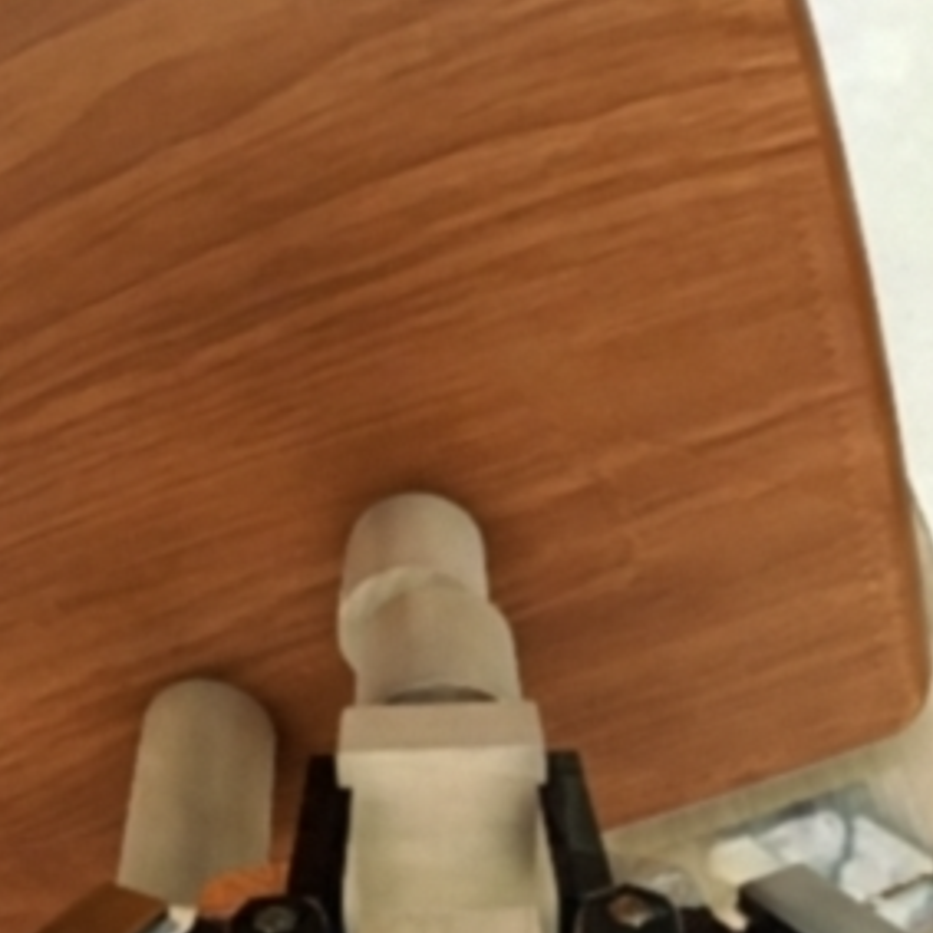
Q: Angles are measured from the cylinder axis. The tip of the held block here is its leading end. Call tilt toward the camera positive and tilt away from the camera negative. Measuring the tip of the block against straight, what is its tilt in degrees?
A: -10°

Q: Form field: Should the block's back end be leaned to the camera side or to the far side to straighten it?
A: The back end should be leaned 10° to the far side.
